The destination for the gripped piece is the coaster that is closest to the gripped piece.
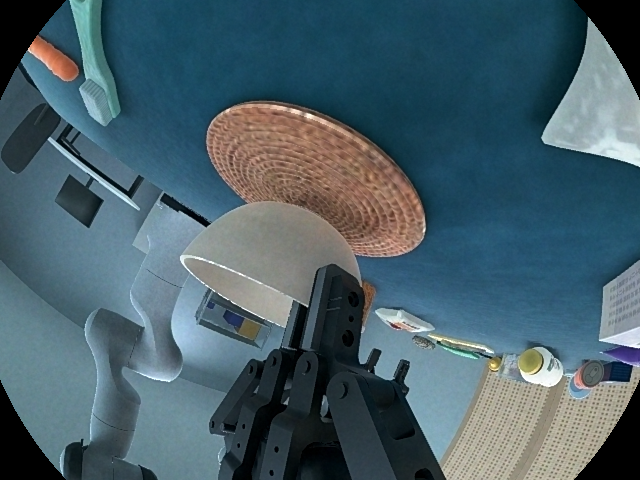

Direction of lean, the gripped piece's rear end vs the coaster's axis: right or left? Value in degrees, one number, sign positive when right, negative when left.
0
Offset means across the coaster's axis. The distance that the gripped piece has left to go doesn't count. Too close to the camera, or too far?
Too far.
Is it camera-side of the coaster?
No.
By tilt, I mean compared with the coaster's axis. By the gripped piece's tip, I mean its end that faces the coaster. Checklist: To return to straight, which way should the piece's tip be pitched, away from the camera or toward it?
The tip should be pitched 12° toward the camera.
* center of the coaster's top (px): [304, 203]
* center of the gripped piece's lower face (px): [302, 228]
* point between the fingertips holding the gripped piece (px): [328, 289]
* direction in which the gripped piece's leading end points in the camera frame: [0.35, -0.81, 0.48]
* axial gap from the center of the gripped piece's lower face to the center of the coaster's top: 12.3 mm
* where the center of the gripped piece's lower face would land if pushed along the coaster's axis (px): [309, 213]
